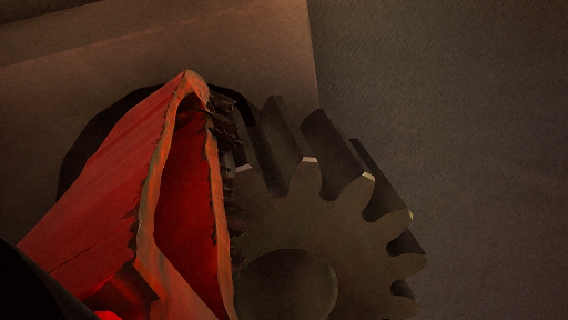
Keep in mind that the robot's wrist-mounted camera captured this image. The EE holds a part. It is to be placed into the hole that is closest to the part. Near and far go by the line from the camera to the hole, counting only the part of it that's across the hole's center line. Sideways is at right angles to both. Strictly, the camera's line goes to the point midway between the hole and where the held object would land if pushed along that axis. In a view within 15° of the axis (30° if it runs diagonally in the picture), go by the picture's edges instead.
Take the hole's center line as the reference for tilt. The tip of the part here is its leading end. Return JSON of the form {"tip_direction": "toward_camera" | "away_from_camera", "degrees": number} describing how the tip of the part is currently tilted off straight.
{"tip_direction": "away_from_camera", "degrees": 6.8}
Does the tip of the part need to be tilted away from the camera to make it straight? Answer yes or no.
no
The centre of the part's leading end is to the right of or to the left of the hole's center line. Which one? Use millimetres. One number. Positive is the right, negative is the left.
10.4
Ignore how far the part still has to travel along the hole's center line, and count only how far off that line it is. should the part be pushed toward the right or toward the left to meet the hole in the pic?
toward the left
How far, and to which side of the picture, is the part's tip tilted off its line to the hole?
10.3° to the right
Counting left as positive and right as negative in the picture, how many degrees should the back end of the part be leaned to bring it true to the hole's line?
-10.3°
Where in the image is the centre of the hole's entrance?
(178, 192)
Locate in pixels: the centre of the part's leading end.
(258, 209)
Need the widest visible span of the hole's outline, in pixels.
238
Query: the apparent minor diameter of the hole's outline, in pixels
200
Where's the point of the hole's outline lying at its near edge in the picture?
(114, 100)
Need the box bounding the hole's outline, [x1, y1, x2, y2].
[56, 80, 285, 289]
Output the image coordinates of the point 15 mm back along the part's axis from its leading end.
(272, 255)
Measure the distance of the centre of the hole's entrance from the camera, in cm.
12.5 cm
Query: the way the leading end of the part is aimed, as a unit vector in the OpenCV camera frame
[-0.18, -0.41, 0.89]
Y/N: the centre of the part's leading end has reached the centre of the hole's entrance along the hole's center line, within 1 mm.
No
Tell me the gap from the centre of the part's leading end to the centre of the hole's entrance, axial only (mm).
13.4
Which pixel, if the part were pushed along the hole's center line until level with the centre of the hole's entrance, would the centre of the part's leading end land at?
(233, 176)
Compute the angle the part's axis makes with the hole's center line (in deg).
12.3
